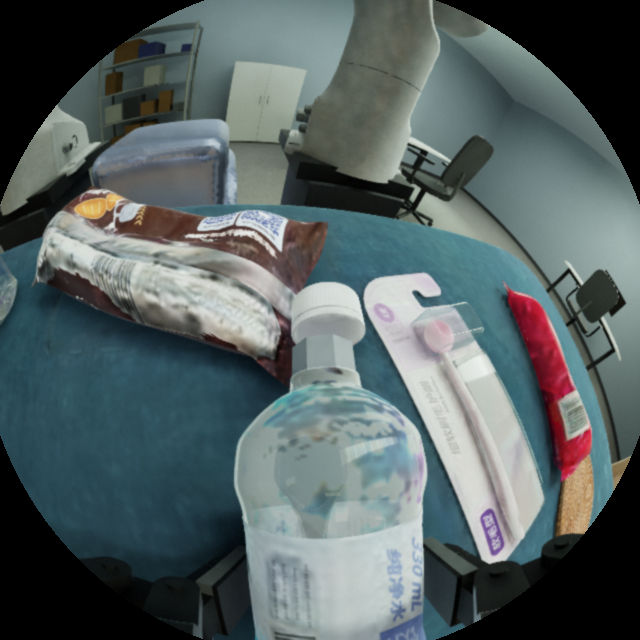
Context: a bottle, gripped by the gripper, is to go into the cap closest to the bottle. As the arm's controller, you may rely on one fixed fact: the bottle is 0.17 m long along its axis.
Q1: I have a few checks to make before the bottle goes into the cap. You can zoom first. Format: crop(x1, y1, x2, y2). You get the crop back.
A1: crop(150, 250, 440, 540)
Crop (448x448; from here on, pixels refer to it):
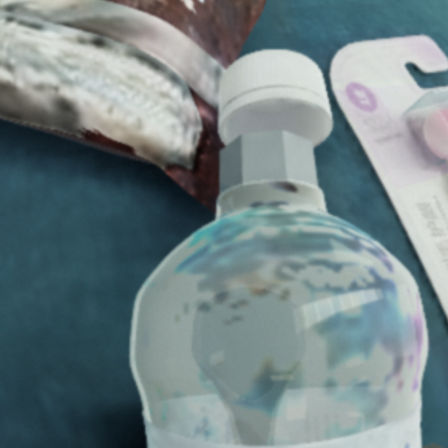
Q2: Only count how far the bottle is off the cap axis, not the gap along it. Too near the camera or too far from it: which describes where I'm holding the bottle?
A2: Too far from it.
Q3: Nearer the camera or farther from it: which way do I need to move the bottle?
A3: Nearer the camera.
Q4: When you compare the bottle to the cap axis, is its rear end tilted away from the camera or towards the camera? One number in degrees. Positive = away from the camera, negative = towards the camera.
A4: -0.6
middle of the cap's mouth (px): [276, 132]
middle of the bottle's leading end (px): [267, 155]
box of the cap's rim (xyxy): [223, 100, 328, 156]
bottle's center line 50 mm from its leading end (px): [279, 357]
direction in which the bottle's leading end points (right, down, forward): [-0.05, -0.81, 0.59]
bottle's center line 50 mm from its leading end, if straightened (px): [282, 357]
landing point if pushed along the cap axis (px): [266, 136]
